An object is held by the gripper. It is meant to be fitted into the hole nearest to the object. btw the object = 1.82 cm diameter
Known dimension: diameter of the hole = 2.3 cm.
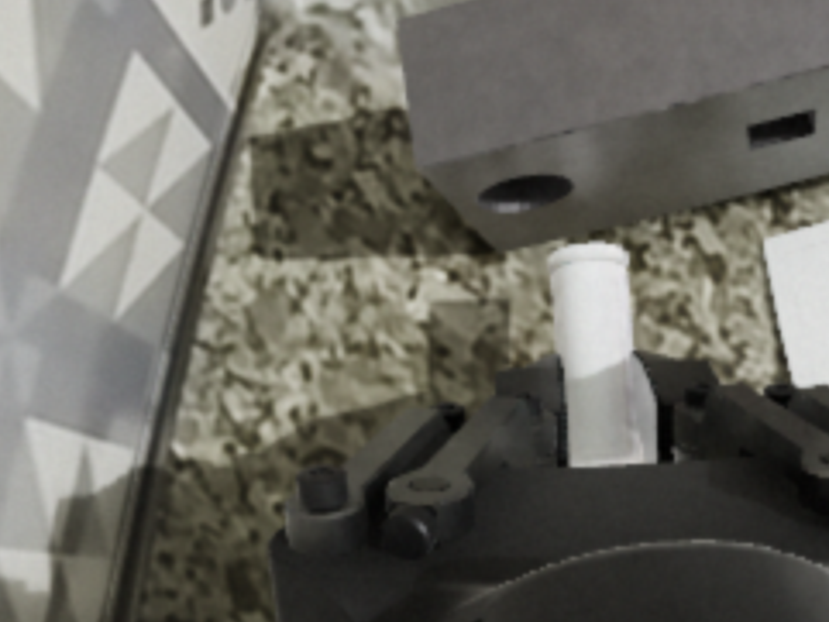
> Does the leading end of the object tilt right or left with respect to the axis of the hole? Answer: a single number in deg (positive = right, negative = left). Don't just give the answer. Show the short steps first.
Leading end at (587, 254)
30 mm back along its center line: (597, 382)
If it were straight, that would be at (612, 380)
The difference has a component of 15.4 px left
At about 4.51 px/mm, that's 15.4 / 4.51 = 3.4 mm
Its back end leans asin(3.4 / 30) = 7° that way, so its leading end points right
So: 7

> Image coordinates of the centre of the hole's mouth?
(524, 193)

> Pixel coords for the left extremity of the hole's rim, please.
(476, 203)

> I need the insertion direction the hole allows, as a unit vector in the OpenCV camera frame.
[-0.17, -0.89, 0.43]

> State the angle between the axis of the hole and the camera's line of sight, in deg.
70 deg

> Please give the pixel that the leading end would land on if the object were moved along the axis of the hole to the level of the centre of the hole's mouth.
(574, 189)

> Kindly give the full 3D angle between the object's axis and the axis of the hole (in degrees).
7 deg
